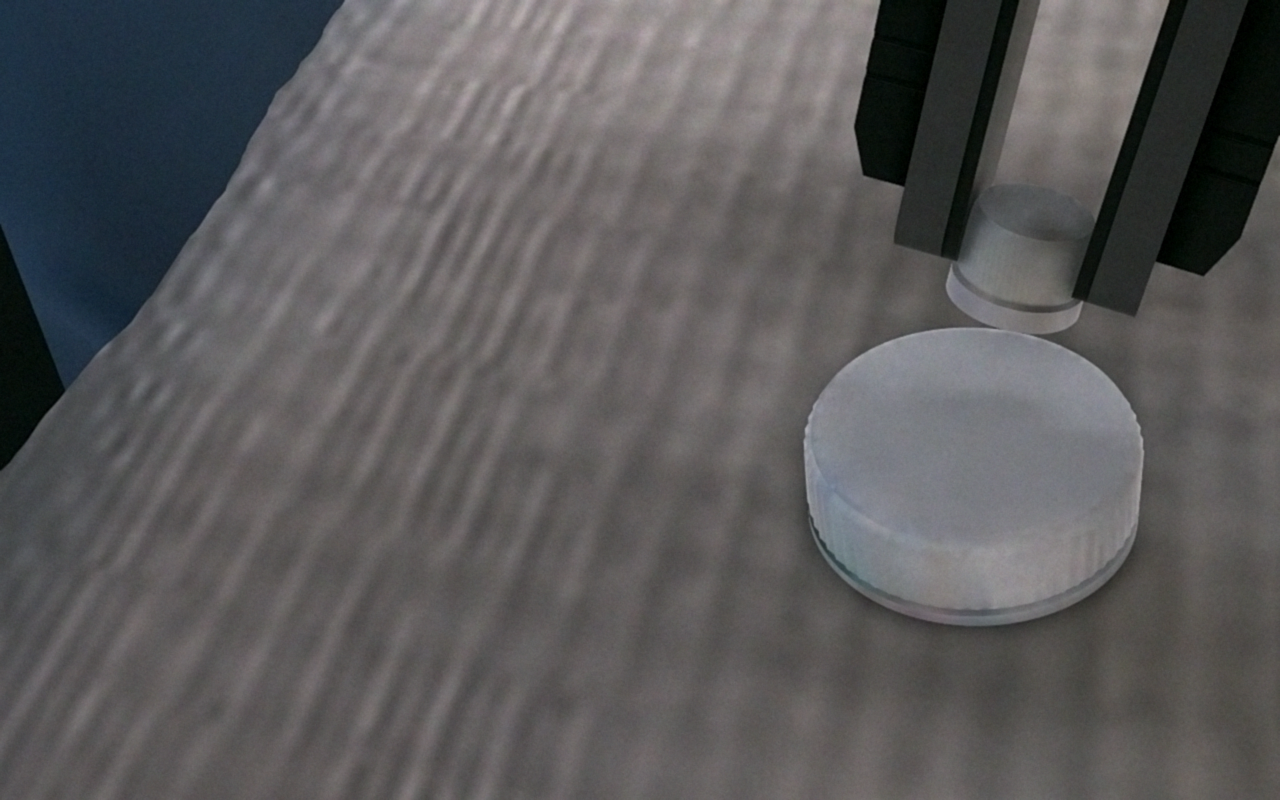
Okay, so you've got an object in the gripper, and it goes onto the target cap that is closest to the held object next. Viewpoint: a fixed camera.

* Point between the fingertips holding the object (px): (1045, 185)
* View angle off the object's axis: 60°
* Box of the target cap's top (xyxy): [809, 324, 1140, 543]
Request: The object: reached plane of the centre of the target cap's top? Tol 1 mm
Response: No
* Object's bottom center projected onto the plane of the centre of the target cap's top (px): (1006, 443)
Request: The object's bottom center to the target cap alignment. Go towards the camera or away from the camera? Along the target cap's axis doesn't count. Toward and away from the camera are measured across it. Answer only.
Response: Away
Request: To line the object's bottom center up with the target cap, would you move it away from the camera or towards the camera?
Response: Away
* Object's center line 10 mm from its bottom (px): (1035, 215)
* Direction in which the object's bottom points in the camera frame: [-0.12, 0.81, 0.57]
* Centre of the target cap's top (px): (971, 426)
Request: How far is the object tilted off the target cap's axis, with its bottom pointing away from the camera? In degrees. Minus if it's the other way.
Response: -8
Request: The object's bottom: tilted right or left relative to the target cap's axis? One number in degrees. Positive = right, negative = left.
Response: -11
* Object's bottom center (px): (1012, 297)
